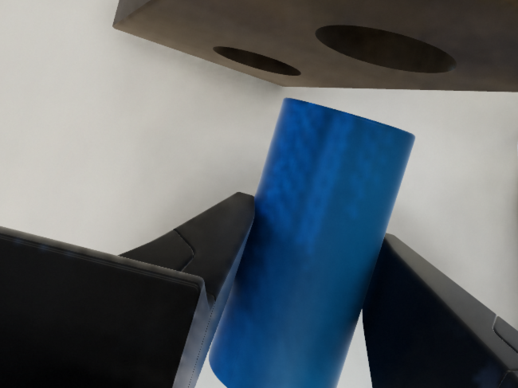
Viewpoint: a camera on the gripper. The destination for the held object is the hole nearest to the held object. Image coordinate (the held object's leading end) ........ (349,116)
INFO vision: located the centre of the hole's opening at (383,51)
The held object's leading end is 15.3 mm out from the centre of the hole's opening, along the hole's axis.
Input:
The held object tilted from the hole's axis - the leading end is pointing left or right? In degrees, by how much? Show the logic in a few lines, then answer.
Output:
Leading end at (349,116)
50 mm back along its center line: (283,332)
If it were straight, that would be at (287,338)
The difference has a component of 5.8 px left
At about 4.57 px/mm, that's 5.8 / 4.57 = 1.3 mm
Its rear end leans asin(1.3 / 50) = 1° that way, so its leading end points right
Answer: right, 1°
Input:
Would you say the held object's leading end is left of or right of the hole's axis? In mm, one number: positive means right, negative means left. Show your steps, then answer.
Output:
Leading end at (349,116), hole at (383,51)
Gap along the axis ≈ 15.3 mm
Pushed straight in, it lands at (368,47)
Its miss has a component of 16.4 px left
Scale that way ≈ 4.7 px/mm
Offset = 16.4 / 4.7 = 3.5 mm
Answer: -3.5
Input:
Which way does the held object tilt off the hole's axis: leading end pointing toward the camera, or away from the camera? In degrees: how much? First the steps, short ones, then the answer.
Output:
Leading end at (349,116)
50 mm back along its center line: (283,332)
If it were straight, that would be at (287,338)
The difference has a component of 4.9 px away from the camera
At about 1.65 px/mm, that's 4.9 / 1.65 = 3.0 mm
Its rear end leans asin(3.0 / 50) = 3° that way, so its leading end points toward the camera
Answer: toward, 3°
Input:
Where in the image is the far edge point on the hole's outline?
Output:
(378,65)
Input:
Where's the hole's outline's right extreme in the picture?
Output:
(455,68)
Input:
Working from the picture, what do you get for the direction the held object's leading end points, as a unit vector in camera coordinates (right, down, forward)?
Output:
[0.28, -0.96, -0.08]
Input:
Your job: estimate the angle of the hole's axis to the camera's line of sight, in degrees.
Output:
76°
